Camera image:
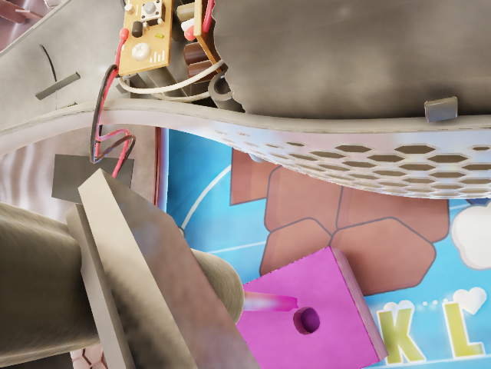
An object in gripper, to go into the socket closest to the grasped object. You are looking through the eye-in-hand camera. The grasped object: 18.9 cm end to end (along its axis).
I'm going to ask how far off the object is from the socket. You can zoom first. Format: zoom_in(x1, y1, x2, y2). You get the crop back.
zoom_in(230, 230, 350, 350)
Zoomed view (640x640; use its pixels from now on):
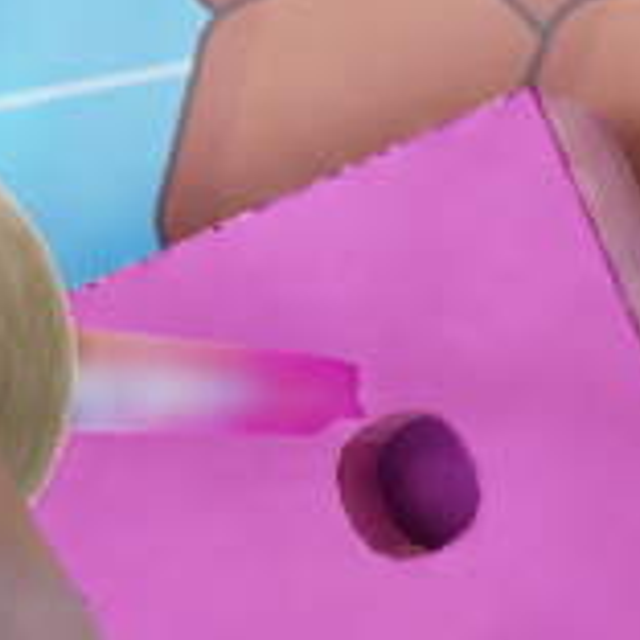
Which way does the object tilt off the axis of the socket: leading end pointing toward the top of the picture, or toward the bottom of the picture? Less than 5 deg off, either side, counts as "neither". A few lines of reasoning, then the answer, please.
Leading end at [352, 396]
50 mm back along its center line: [78, 380]
If it were straight, that would be at [73, 396]
The difference has a component of 16.6 px toward the top of the picture
At about 21.87 px/mm, that's 16.6 / 21.87 = 0.8 mm
Its rear end leans asin(0.8 / 50) = 1° that way, so its leading end points toward the bottom of the picture
So: neither
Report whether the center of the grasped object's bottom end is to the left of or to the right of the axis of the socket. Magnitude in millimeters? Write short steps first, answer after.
Leading end at [352, 396], socket at [407, 484]
Gap along the axis ≈ 3.6 mm
Pushed straight in, it lands at [367, 396]
Its miss has a component of 38.6 px to the left
Scale that way ≈ 15.6 px/mm
Offset = 38.6 / 15.6 = 2.5 mm
So: Left, 2.5 mm
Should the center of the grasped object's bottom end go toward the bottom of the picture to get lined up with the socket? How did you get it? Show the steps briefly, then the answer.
Leading end at [352, 396], socket at [407, 484]
Gap along the axis ≈ 3.6 mm
Pushed straight in, it lands at [367, 396]
Its miss has a component of 87.3 px toward the top of the picture
Scale that way ≈ 16.42 px/mm
Offset = 87.3 / 16.42 = 5.3 mm
So: Yes
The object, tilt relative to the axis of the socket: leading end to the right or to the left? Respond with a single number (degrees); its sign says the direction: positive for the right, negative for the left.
0
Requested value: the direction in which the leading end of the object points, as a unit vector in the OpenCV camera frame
[0.34, 0.21, 0.92]
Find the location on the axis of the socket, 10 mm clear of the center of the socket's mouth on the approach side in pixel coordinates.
[366, 488]
